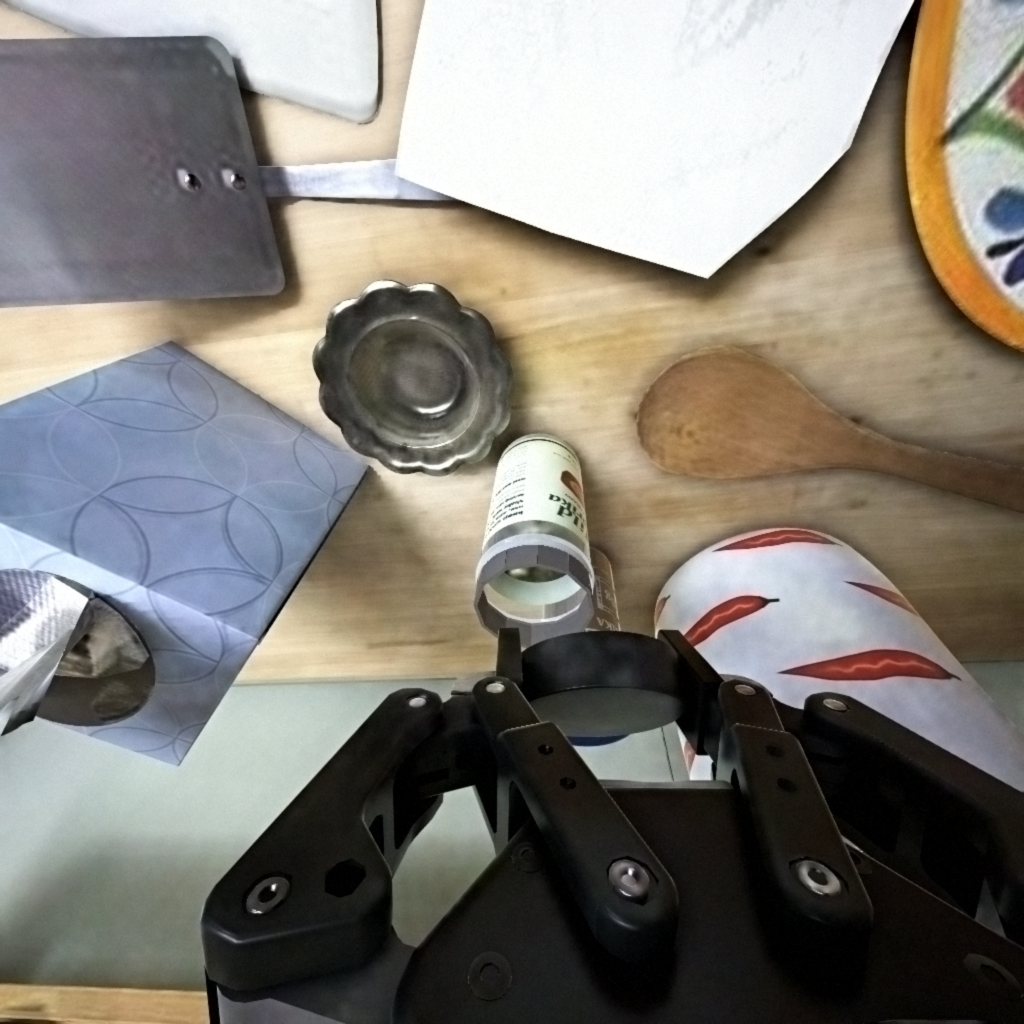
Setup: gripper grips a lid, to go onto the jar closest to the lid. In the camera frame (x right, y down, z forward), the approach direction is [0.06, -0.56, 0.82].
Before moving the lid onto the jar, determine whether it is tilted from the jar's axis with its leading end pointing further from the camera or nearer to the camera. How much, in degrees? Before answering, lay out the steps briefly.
If it were straight, the lid would be seen about 52° from end-on
It's seen about 69° from end-on
Its tail end leans 69 - 52 = 17° further from the camera, so its leading end points nearer to the camera
Answer: 17° nearer

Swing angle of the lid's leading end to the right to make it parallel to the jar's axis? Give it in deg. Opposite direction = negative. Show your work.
Leading end at (593, 665)
10 mm back along its center line: (597, 697)
If it were straight, that would be at (596, 692)
The difference has a component of 1.2 px to the right
At about 3.34 px/mm, that's 1.2 / 3.34 = 0.4 mm
Its tail end leans asin(0.4 / 10) = 2° that way, so its leading end points to the left
Answer: 2
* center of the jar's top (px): (533, 609)
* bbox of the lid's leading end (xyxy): [514, 629, 676, 691]
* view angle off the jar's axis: 46°
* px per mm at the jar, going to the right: 2.7
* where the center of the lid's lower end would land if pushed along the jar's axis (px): (587, 601)
